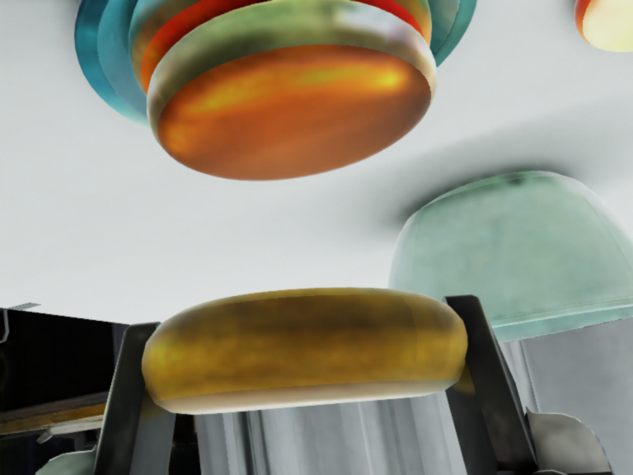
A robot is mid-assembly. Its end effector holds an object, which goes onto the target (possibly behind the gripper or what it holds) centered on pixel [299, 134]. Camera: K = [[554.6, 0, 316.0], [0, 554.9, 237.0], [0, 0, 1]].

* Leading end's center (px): x=304, y=310
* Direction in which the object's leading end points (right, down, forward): [-0.08, -0.95, 0.30]
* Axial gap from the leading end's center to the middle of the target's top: 43 mm
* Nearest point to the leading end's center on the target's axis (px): x=329, y=309
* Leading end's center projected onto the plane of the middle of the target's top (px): x=275, y=130

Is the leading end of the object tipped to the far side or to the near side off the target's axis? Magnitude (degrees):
Far side, 1°

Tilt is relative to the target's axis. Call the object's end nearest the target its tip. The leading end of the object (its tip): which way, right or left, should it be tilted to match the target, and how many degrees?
Left, 5°

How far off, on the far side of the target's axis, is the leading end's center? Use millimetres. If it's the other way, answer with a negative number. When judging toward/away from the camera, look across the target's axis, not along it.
-4
